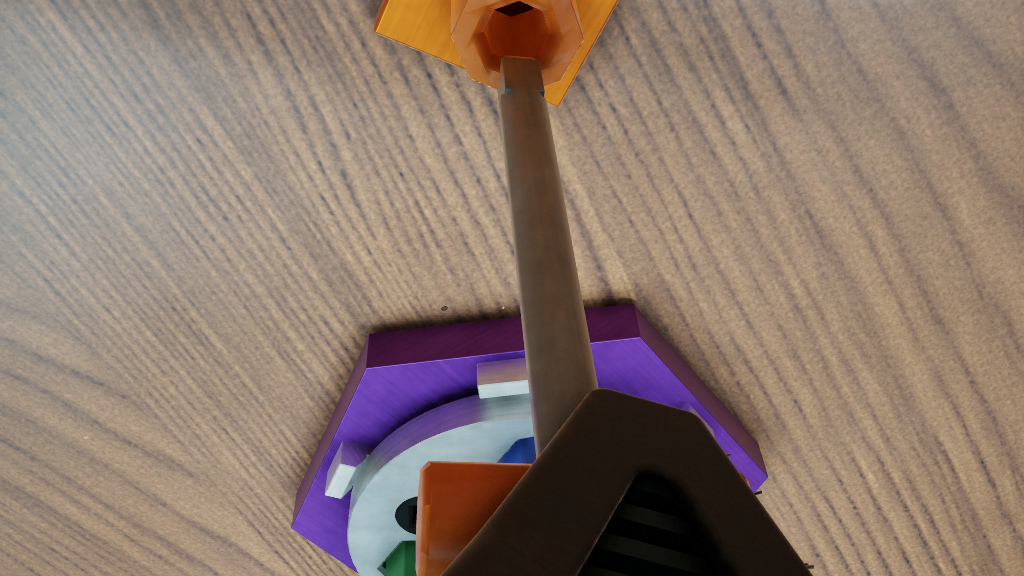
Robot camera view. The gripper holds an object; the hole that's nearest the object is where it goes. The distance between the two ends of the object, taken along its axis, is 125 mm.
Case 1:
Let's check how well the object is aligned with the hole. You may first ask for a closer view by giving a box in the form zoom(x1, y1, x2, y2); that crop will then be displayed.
zoom(430, 0, 630, 200)
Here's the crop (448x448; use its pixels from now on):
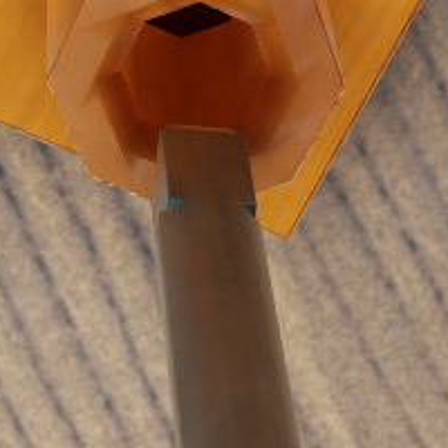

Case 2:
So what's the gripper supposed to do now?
Move the object 0.006 m toward the viewer. Then slide it straight in.

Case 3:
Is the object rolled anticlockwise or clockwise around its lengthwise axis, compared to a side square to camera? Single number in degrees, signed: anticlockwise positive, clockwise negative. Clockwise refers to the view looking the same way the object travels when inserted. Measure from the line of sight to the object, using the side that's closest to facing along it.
-14

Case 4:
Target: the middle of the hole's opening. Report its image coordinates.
(196, 84)

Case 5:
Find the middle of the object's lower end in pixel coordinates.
(195, 155)

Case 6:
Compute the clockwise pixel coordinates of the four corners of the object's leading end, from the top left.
(162, 118), (237, 124), (227, 191), (154, 185)

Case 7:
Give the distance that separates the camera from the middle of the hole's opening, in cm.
22.0 cm

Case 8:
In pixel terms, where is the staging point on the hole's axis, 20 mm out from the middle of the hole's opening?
(206, 186)

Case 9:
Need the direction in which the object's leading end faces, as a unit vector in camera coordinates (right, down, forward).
[-0.06, -0.64, 0.77]

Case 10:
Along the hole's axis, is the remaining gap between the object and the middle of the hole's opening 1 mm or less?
No

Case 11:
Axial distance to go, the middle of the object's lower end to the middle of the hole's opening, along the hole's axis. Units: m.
0.003 m

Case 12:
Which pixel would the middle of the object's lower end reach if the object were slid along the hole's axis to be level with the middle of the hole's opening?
(194, 139)

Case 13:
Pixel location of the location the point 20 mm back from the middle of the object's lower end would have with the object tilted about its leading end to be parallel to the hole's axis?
(206, 262)
